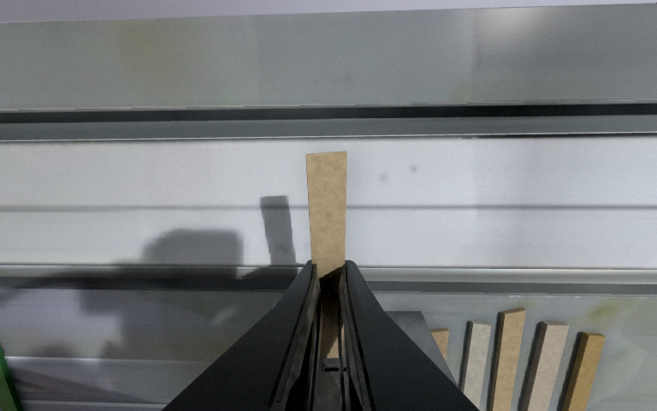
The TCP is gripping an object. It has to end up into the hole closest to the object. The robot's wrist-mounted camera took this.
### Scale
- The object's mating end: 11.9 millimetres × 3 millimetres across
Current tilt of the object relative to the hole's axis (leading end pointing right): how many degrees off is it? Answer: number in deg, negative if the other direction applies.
-0.1

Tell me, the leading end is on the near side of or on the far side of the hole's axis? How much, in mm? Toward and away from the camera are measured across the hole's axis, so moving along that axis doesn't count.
far side, 4 mm

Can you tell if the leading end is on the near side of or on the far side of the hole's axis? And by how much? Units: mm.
far side, 4 mm

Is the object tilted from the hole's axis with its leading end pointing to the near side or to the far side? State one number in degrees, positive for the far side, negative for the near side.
7.3

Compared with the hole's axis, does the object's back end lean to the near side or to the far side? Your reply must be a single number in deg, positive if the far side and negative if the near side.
-7.3

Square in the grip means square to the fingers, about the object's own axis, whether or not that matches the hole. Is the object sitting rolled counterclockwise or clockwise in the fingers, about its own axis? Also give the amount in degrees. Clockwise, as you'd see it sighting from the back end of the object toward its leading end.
clockwise, 0.7°

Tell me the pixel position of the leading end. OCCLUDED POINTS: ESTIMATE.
(330, 355)

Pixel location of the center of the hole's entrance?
(337, 367)

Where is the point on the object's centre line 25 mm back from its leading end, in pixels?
(328, 312)

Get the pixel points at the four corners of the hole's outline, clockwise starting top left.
(323, 363), (352, 364), (352, 371), (323, 371)

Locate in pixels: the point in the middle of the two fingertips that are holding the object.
(328, 274)

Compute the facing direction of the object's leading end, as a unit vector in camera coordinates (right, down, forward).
[0.02, 0.93, 0.36]

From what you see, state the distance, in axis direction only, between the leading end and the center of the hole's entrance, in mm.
3 mm

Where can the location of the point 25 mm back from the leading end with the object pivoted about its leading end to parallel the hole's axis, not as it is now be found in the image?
(328, 307)

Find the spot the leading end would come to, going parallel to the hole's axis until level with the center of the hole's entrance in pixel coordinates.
(330, 360)

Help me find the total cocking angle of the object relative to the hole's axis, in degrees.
7.3°
